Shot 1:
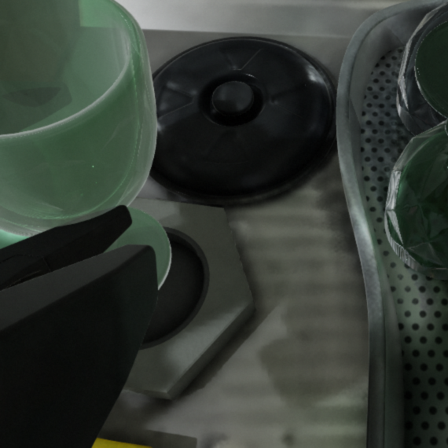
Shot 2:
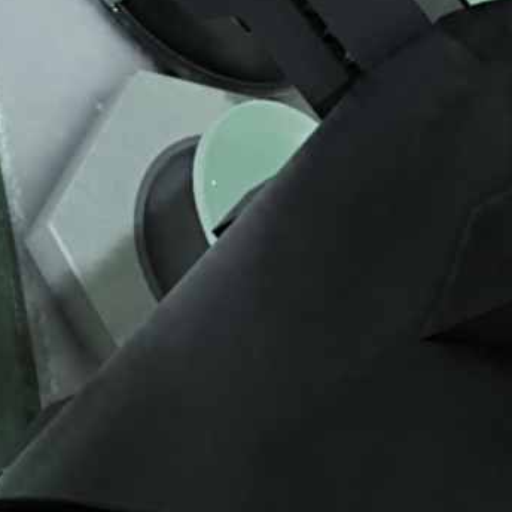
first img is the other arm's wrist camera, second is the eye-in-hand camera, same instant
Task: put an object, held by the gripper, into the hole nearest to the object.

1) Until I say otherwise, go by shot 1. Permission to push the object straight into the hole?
No. Tilt the object's back end 5 deg left and 4 deg down in the image, pivoting on its leading end. Move the object 9 mm right and 1 mm up in the image. Then slide it straight in.
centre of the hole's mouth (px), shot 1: (142, 284)
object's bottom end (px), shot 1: (106, 262)
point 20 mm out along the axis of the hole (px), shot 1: (132, 271)
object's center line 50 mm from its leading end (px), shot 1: (83, 212)
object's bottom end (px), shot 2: (289, 214)
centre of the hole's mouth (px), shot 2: (239, 244)
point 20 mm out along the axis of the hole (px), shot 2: (280, 225)
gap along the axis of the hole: 34 mm
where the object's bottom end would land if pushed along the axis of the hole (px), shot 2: (217, 249)
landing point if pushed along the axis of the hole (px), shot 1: (125, 286)
